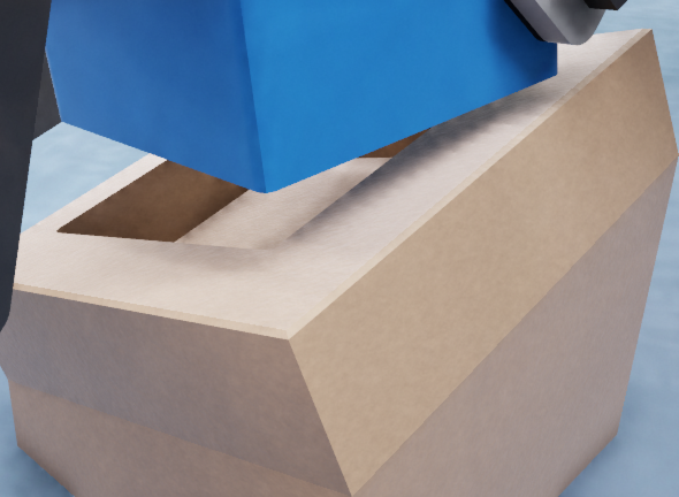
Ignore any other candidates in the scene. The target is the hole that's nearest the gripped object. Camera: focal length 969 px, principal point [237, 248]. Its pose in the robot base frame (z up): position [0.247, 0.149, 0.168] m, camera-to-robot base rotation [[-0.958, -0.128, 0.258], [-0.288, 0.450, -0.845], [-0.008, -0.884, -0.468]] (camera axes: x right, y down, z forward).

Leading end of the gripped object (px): [297, 97]
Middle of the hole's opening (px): [269, 155]
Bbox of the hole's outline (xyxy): [52, 72, 503, 250]
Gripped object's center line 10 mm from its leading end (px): [290, 42]
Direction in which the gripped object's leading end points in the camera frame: [0.14, 0.90, 0.42]
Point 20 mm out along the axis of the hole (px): [232, 59]
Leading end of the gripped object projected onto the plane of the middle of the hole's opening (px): [319, 159]
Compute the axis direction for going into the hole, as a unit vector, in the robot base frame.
[-0.36, -0.02, -0.93]
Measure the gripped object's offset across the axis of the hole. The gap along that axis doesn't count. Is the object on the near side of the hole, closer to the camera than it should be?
Yes
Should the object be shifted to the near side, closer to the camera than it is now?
No
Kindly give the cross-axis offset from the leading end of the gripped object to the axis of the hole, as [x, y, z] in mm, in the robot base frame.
[12.0, -9.6, -4.4]
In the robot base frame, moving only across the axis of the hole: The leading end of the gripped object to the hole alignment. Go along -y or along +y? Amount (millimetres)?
-y, 9.6 mm
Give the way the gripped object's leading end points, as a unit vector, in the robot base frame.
[-0.14, 0.01, -0.99]
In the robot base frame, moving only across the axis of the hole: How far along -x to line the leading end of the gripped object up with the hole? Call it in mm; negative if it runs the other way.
-12.0
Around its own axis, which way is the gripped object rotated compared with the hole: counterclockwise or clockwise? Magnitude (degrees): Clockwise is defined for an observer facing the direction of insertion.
Clockwise, 7.6°
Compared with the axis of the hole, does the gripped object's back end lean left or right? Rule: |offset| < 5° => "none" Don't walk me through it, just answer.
Right
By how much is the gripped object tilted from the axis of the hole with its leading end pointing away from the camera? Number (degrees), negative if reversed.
2.8
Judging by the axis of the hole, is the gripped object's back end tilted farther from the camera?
No
